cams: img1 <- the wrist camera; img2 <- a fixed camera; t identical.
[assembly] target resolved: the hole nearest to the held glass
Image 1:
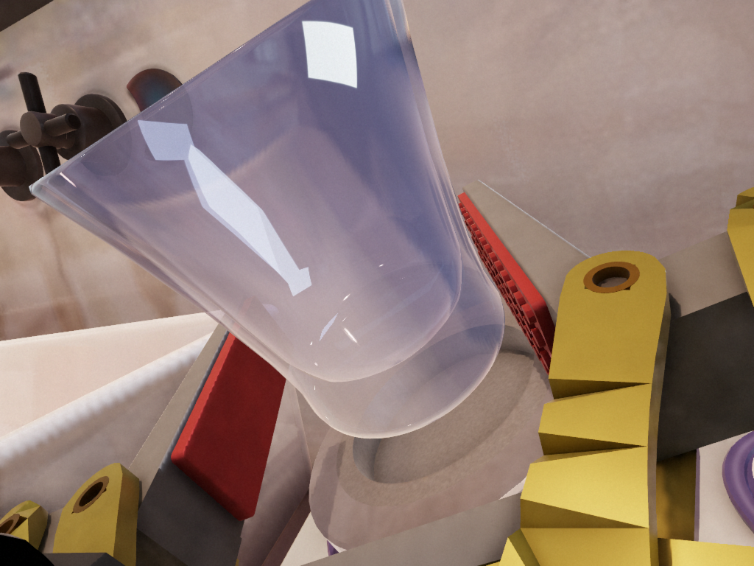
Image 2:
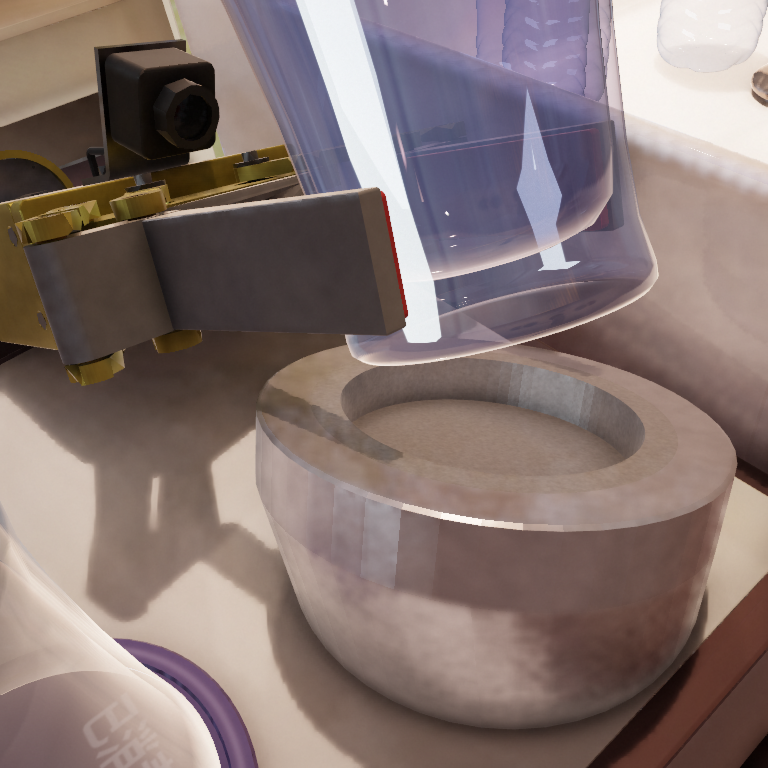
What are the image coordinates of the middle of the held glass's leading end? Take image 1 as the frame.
(401, 342)
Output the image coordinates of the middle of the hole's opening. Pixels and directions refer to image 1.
(436, 392)
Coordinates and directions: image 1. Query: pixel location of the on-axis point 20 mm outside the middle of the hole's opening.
(398, 343)
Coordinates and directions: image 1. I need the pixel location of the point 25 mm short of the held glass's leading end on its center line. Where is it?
(360, 283)
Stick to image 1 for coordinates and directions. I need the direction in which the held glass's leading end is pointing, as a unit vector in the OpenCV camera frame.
[0.46, 0.70, 0.55]
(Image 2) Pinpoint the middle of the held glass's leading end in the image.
(501, 318)
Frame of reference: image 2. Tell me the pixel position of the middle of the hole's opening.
(490, 406)
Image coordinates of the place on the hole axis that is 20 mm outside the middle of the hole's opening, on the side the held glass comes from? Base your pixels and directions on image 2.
(501, 315)
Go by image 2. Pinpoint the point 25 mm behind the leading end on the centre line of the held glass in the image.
(470, 197)
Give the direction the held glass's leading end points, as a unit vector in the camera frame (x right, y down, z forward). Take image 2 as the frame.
[0.28, 0.94, 0.21]
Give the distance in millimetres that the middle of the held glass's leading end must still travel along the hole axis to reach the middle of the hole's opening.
19.6 mm
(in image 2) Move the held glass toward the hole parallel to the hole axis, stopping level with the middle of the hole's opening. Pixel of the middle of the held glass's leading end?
(490, 407)
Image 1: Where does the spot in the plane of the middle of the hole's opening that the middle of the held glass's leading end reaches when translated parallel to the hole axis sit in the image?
(438, 390)
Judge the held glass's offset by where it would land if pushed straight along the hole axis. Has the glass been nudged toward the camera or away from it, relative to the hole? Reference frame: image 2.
Toward it
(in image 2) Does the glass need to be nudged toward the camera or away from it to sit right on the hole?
Away from it
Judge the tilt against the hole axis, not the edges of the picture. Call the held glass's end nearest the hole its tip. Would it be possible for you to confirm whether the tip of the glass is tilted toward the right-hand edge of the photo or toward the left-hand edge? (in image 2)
It is tilted toward the right-hand edge.
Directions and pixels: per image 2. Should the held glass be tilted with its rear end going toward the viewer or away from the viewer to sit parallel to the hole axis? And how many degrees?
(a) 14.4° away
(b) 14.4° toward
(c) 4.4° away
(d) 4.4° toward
d
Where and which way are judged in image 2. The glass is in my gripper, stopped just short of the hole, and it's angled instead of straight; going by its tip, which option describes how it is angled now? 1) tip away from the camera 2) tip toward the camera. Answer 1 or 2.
2
